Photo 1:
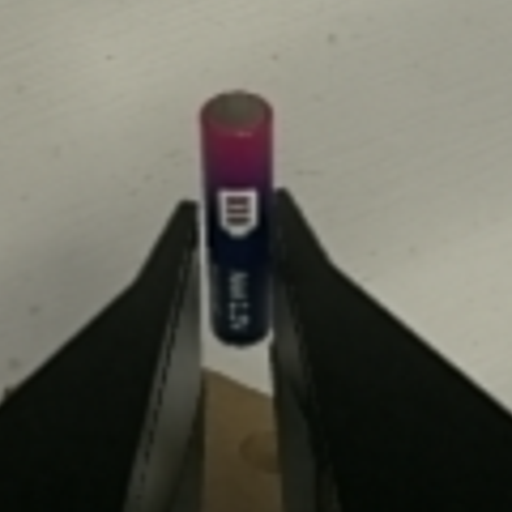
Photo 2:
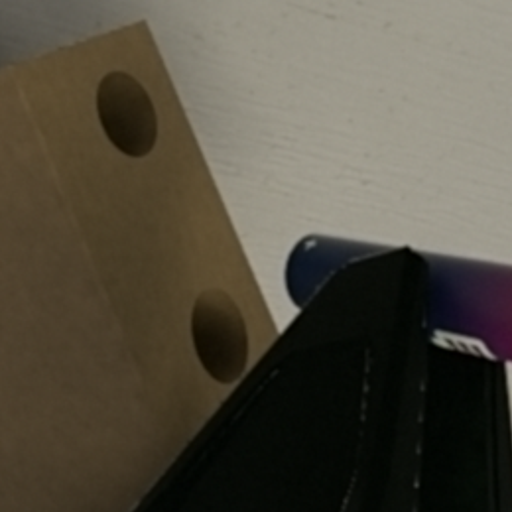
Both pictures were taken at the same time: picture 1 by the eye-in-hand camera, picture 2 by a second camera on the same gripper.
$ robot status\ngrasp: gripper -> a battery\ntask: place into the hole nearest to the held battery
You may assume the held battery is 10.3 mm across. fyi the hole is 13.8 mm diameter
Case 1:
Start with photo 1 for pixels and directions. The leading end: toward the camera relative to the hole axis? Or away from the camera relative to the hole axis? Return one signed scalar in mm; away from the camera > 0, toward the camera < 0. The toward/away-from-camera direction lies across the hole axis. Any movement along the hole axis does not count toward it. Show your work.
Photo 1: leading end at (241, 330), hole at (280, 451)
Photo 2: leading end at (304, 270), hole at (220, 334)
Let g be the gap along the axis, d the offset away from photo 1's camera, and s the offset to the right in photo 1
s ≈ -7.9 mm
In photo 1 it looks 18.0 mm out along the axis: 0.87 g + 0.5 d + 0.01 s = 18.0
In photo 2 it looks -4.8 mm across the axis (down is positive): -0.8 d + 0.6 s = -4.8
Solving: g = 20.7 mm, d = 0.1 mm
Final answer: +0.1

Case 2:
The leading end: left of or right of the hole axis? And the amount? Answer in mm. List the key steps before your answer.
Leading end at (241, 330), hole at (280, 451)
Gap along the axis ≈ 20.8 mm
Pushed straight in, it lands at (233, 447)
Its miss has a component of 47.4 px left
Scale that way ≈ 6.03 px/mm
Offset = 47.4 / 6.03 = 7.9 mm
Final answer: left, 7.9 mm

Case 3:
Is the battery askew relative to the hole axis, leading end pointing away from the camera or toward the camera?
away

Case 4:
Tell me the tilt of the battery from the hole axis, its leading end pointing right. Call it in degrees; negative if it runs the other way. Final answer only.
+3
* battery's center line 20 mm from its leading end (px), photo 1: (239, 241)
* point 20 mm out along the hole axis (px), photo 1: (289, 339)
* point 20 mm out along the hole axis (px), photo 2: (331, 301)
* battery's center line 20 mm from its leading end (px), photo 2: (411, 292)
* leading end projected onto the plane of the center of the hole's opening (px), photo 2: (188, 307)

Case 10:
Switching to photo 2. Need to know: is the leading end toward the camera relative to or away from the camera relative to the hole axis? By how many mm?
toward, 6.1 mm
